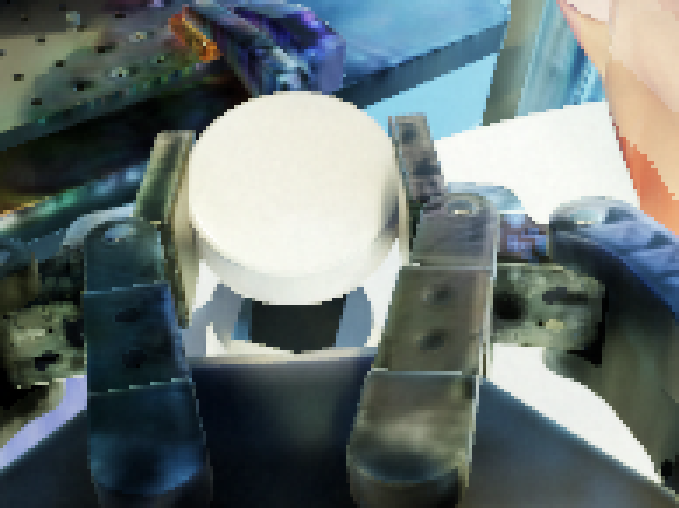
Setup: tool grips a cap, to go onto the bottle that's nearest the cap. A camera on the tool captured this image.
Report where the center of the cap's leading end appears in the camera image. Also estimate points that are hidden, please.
(295, 211)

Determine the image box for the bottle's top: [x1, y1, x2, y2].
[208, 252, 373, 378]

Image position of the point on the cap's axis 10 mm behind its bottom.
(292, 183)

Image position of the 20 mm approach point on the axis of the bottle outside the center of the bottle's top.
(300, 247)

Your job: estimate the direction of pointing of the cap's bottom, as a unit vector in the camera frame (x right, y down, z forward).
[0.06, 0.66, 0.75]

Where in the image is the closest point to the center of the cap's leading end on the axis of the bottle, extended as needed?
(304, 212)

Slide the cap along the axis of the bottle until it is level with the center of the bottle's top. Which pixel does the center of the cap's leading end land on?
(283, 311)

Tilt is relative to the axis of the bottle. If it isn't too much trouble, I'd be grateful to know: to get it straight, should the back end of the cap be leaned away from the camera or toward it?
Away

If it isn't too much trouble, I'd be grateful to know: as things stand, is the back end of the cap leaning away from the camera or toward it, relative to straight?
Toward

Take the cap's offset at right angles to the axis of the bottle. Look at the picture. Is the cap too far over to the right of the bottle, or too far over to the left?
left

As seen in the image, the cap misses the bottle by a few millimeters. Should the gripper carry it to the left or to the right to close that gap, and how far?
To the right, 2 mm

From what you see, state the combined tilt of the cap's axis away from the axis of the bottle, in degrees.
16°
